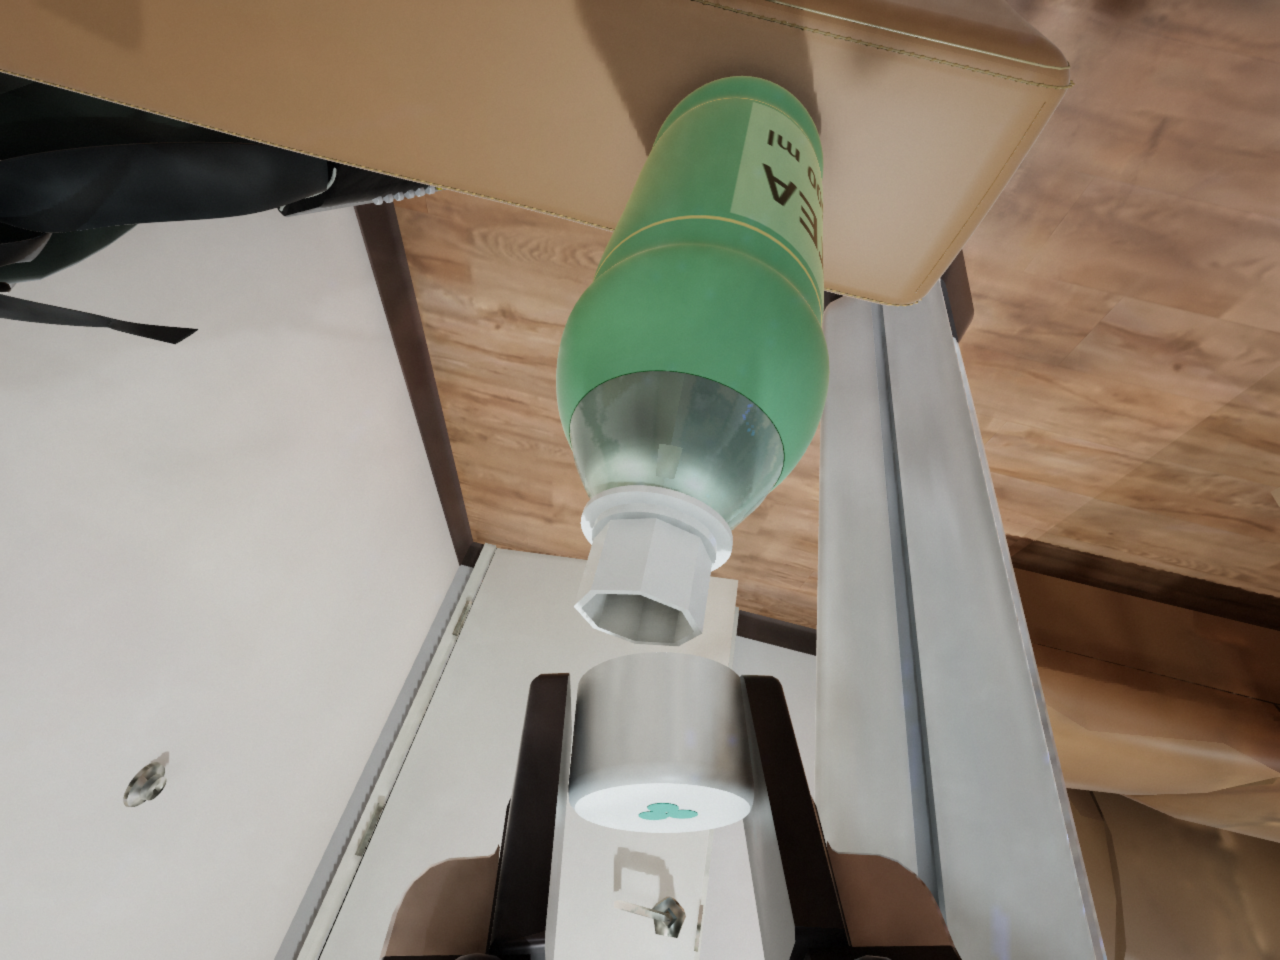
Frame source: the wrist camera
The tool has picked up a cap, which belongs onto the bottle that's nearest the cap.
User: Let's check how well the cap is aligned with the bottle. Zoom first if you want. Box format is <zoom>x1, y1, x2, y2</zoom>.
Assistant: <zoom>460, 500, 860, 900</zoom>
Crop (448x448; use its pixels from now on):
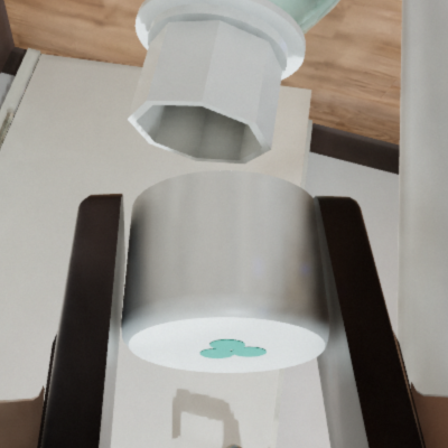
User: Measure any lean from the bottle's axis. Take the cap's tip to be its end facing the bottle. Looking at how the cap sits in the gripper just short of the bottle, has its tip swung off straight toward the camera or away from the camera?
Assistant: Its tip has swung 8° away from the camera.
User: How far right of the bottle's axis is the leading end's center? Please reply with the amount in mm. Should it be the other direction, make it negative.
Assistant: 7
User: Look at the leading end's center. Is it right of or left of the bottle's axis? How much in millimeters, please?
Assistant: Right, 7 mm
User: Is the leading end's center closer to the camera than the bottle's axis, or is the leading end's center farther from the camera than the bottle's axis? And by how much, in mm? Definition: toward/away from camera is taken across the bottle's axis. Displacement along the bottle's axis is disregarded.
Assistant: Farther, 4 mm
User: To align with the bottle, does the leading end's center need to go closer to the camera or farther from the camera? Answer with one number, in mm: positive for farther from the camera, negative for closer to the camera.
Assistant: -4
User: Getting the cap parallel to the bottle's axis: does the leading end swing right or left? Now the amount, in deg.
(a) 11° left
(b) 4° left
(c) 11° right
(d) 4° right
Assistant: c
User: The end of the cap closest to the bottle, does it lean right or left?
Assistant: It leans left.
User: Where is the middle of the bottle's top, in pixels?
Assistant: (198, 135)
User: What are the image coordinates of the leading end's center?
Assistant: (224, 215)
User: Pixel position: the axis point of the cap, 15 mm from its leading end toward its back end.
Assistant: (225, 316)
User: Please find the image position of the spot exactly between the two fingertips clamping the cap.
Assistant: (222, 233)
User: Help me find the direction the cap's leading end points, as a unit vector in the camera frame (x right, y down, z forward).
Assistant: [0.01, -0.71, 0.71]
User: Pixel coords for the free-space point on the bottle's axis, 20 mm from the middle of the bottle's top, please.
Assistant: (170, 259)
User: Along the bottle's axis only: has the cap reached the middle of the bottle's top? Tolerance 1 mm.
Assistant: No
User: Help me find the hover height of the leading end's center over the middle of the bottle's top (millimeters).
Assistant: 11 mm
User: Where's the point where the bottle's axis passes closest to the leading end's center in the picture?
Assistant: (184, 198)
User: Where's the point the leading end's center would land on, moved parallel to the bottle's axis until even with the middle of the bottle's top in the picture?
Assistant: (236, 152)
